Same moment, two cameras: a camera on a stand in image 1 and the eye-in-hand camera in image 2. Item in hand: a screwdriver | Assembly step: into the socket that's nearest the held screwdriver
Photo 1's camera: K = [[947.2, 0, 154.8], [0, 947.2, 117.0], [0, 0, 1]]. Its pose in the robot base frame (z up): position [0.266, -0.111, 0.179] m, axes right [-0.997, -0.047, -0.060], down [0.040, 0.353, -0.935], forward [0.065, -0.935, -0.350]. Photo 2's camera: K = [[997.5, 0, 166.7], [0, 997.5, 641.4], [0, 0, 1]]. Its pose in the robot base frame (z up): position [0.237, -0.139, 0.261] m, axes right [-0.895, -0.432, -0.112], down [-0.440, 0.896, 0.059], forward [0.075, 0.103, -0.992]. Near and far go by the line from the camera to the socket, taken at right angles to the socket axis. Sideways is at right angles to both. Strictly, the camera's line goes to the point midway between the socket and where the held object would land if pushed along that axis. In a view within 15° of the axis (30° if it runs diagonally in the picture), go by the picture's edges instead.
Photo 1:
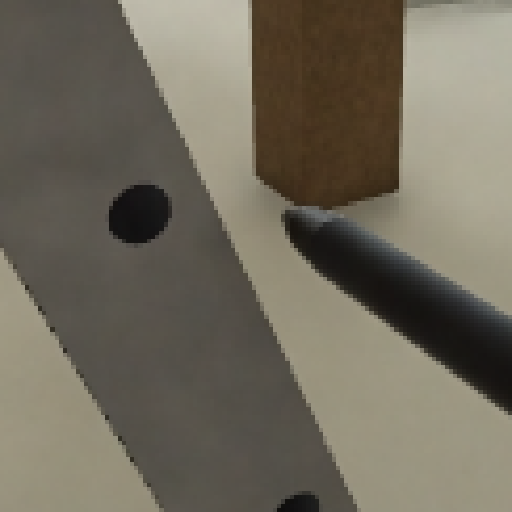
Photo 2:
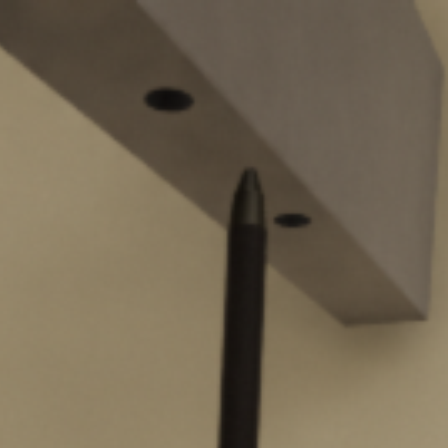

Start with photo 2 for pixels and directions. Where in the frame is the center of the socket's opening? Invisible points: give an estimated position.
(169, 100)
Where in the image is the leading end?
(250, 170)
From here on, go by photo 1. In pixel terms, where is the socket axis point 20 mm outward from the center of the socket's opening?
(241, 335)
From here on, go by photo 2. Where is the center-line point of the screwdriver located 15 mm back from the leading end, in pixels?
(244, 303)
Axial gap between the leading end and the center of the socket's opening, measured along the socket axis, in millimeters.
8.4 mm
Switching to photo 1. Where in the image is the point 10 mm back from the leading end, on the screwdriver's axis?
(357, 262)
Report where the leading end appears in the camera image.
(289, 216)
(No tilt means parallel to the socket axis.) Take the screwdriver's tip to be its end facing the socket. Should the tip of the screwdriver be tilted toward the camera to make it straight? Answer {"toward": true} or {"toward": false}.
{"toward": true}
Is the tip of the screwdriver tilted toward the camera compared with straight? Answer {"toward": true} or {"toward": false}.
{"toward": false}
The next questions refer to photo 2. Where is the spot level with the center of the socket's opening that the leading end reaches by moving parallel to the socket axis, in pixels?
(253, 94)
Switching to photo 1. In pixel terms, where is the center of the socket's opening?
(140, 214)
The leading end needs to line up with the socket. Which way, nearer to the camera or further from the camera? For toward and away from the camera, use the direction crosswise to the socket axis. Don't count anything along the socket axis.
Nearer
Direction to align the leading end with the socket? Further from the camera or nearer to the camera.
Nearer
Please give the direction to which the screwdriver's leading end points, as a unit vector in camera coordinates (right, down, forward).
[-0.35, -0.23, 0.91]
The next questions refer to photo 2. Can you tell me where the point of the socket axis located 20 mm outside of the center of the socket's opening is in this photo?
(161, 278)
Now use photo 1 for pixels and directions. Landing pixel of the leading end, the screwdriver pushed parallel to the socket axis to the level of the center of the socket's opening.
(243, 177)
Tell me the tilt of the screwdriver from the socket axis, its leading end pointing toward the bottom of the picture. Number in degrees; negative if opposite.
3
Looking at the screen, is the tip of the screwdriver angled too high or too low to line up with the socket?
Too low
